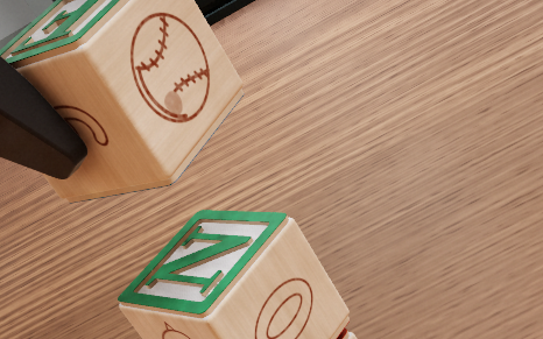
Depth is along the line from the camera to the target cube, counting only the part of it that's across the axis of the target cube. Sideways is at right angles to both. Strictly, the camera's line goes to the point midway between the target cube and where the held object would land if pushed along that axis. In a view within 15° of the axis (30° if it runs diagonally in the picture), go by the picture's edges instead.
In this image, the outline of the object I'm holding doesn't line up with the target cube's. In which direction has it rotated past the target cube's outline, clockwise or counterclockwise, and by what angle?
Counterclockwise, 11°.

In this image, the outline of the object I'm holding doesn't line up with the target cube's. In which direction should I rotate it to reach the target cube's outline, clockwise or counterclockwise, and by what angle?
Clockwise, 11°.

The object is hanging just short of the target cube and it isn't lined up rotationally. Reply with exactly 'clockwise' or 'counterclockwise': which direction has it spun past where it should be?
counterclockwise

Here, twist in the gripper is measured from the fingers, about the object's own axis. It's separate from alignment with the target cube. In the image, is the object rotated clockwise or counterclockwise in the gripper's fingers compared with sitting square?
counterclockwise

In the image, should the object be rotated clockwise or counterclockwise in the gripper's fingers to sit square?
clockwise

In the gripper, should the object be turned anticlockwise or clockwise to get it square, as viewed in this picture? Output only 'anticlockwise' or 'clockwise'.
clockwise

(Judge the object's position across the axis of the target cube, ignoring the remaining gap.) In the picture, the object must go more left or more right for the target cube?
More left
